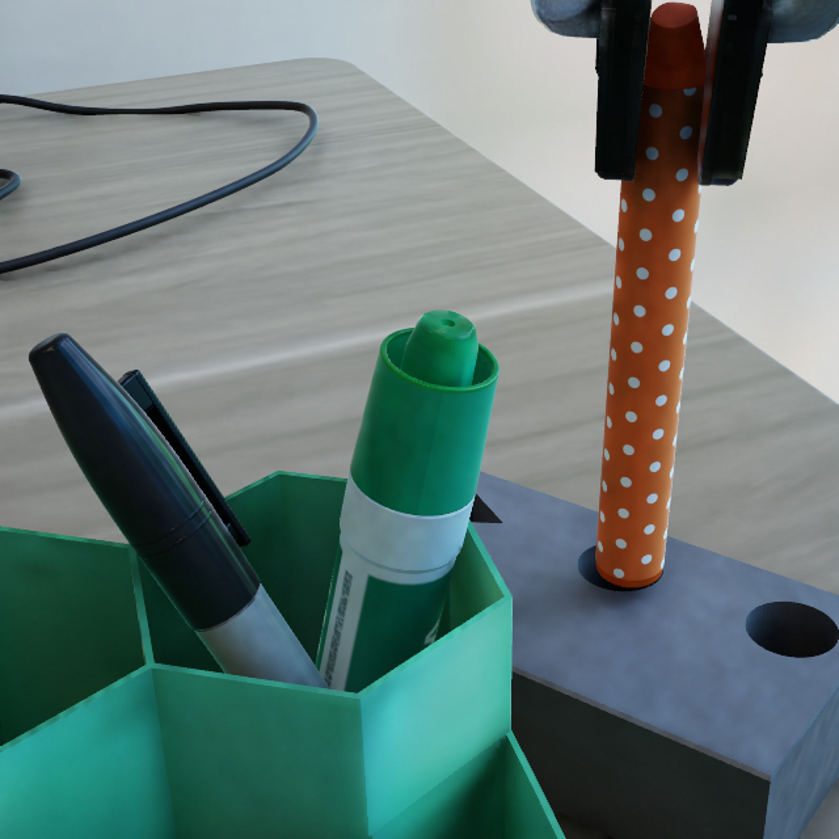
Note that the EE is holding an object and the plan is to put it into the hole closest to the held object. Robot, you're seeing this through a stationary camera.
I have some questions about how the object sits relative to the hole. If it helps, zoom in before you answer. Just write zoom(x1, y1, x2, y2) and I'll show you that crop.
zoom(460, 350, 810, 700)
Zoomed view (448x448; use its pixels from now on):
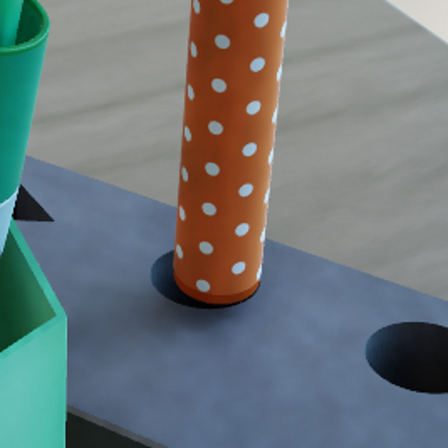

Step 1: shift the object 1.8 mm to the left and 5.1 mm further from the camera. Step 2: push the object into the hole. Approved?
No. Tilt the object's top 3.6 deg further from the camera, pivoting on its leading end. Then make that move, and guide it straight in.
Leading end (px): [216, 279]
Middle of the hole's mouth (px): [205, 276]
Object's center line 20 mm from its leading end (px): [224, 179]
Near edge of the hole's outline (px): [203, 308]
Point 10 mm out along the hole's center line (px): [207, 226]
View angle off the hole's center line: 55.2 deg
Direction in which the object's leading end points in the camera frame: [0.01, 0.84, 0.54]
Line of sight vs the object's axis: 51.5 deg
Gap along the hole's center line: 3.2 mm
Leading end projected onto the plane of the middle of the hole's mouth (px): [215, 295]
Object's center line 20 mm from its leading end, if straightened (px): [222, 175]
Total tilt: 3.8 deg
